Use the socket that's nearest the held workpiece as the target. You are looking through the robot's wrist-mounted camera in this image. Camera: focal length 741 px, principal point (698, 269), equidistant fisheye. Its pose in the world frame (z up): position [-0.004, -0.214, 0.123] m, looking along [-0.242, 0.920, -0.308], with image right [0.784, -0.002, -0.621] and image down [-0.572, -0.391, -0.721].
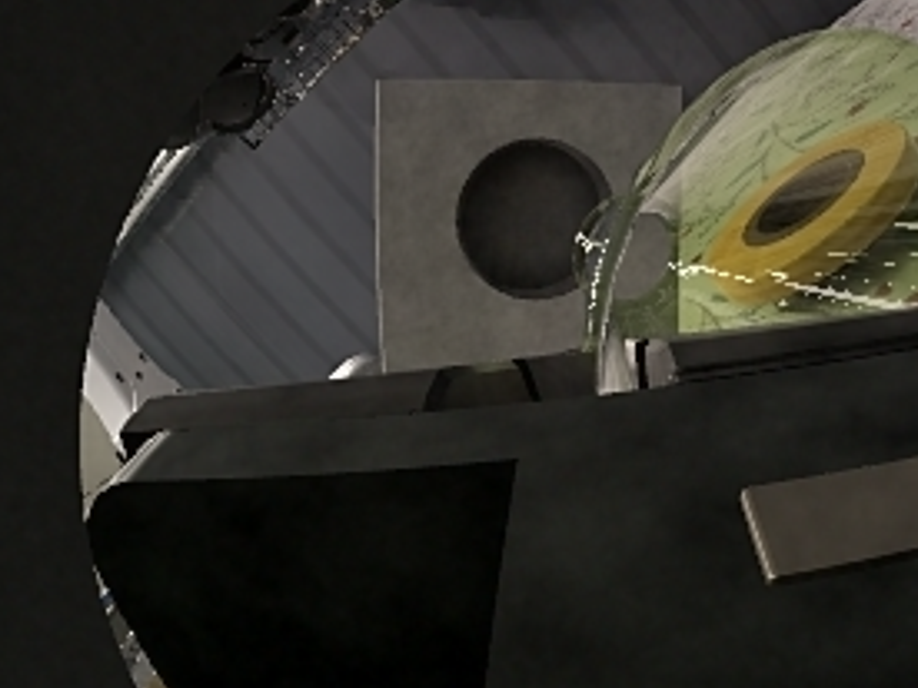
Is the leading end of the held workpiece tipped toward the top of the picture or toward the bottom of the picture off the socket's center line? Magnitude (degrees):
Up, 5 degrees
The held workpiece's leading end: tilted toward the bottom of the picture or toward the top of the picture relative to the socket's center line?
Up
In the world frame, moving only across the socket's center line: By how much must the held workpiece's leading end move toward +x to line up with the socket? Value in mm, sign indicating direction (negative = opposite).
-9.5
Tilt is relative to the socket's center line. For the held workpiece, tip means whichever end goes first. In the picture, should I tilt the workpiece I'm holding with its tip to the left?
No
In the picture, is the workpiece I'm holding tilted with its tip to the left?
Yes
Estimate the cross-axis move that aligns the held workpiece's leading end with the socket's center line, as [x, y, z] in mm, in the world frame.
[-9.5, -4.4, 20.4]
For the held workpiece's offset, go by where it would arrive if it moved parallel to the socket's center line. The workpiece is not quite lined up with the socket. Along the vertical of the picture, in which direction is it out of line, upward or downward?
Downward
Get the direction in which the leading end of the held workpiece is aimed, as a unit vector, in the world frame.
[-0.52, 0.83, 0.22]
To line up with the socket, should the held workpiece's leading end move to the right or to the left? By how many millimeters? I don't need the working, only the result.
Left, 21.3 mm
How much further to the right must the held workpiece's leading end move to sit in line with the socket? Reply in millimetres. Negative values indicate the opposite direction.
-21.3
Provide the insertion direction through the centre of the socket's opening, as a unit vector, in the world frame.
[-0.42, 0.91, 0.00]
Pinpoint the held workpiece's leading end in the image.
(628, 253)
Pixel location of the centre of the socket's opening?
(537, 219)
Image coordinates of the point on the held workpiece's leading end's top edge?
(630, 191)
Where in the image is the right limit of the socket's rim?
(616, 217)
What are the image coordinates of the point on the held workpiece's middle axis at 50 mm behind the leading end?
(750, 297)
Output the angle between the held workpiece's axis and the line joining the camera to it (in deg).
29 degrees
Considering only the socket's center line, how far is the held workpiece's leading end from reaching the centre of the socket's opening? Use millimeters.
Unclear when looking along the axis: probably 5 to 24 mm. A side view would settle it.
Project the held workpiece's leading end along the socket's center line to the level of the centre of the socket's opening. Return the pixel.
(620, 250)
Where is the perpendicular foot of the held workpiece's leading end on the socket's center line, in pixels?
(541, 221)
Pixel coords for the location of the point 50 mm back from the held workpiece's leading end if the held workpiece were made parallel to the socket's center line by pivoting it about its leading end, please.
(694, 279)
